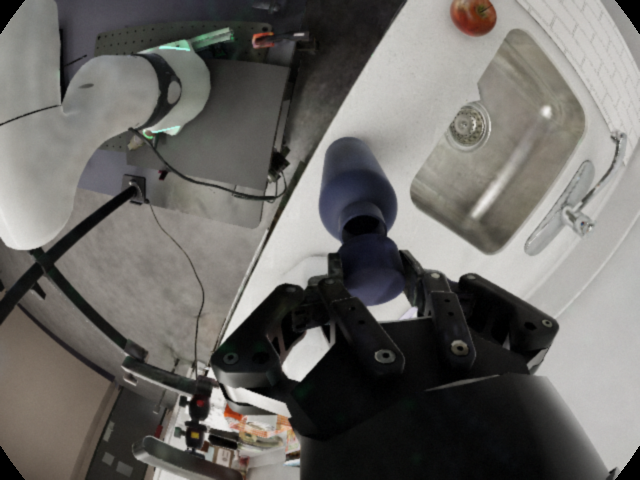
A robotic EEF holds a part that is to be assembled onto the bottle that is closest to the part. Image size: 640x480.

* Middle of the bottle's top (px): (363, 234)
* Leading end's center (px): (367, 255)
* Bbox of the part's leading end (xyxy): [335, 232, 397, 274]
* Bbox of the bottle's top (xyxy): [339, 212, 387, 254]
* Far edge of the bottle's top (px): (366, 254)
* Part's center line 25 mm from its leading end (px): (372, 286)
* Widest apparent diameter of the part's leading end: 63 px
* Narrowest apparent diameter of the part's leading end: 41 px
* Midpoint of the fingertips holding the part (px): (368, 263)
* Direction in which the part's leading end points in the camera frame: [-0.02, -0.71, 0.71]
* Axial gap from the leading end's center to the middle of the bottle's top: 24.9 mm
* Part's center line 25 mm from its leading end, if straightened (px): (371, 280)
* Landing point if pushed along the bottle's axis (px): (363, 236)
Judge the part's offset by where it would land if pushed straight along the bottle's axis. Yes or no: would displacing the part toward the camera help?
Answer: Yes
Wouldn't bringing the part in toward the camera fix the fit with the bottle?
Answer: Yes
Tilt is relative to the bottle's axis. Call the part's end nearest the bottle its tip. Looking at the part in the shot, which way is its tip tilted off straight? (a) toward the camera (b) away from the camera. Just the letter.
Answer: a
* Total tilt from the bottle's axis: 13 degrees
